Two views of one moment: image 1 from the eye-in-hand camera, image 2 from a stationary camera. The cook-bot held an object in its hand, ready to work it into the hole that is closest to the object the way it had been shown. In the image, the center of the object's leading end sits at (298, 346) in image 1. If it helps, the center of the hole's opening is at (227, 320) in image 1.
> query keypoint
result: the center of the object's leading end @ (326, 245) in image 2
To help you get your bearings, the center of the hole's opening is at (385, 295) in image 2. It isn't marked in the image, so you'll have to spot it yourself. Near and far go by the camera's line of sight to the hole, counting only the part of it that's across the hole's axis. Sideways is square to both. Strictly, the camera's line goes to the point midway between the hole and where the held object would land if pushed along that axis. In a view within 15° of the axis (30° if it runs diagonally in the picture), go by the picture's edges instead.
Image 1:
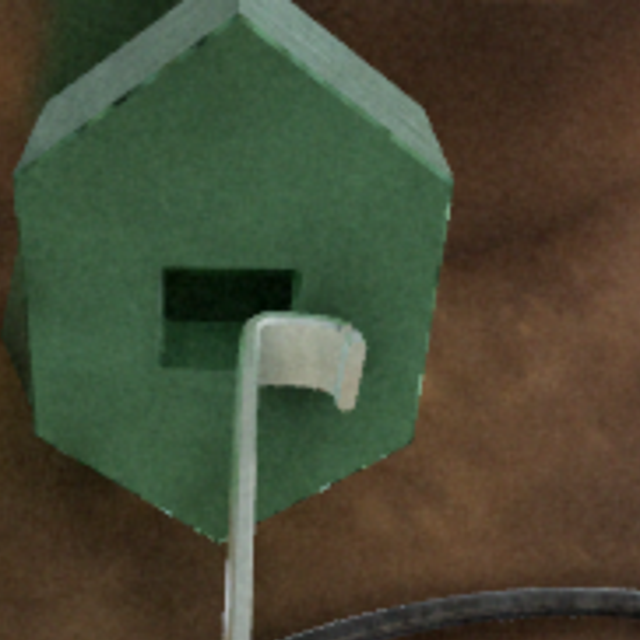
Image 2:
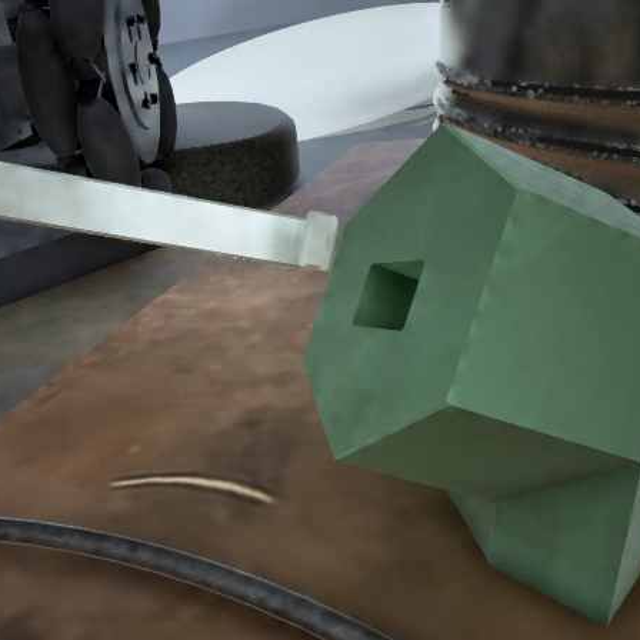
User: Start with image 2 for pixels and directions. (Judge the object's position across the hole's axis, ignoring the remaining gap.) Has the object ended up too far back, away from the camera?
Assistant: No
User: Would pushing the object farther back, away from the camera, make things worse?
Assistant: No
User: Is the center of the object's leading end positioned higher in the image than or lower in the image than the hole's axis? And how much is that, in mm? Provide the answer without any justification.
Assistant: higher, 4.6 mm
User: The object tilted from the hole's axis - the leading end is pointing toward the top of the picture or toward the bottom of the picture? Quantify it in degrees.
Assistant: up, 9°
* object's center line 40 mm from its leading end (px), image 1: (299, 546)
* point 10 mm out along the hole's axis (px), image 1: (226, 347)
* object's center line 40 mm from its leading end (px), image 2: (83, 202)
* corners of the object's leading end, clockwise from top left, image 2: (317, 220), (346, 217), (336, 272), (307, 269)
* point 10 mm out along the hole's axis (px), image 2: (339, 278)
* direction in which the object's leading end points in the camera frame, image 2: [0.96, 0.10, 0.24]
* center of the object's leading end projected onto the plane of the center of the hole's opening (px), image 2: (417, 278)
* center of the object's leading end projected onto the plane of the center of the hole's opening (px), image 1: (293, 296)
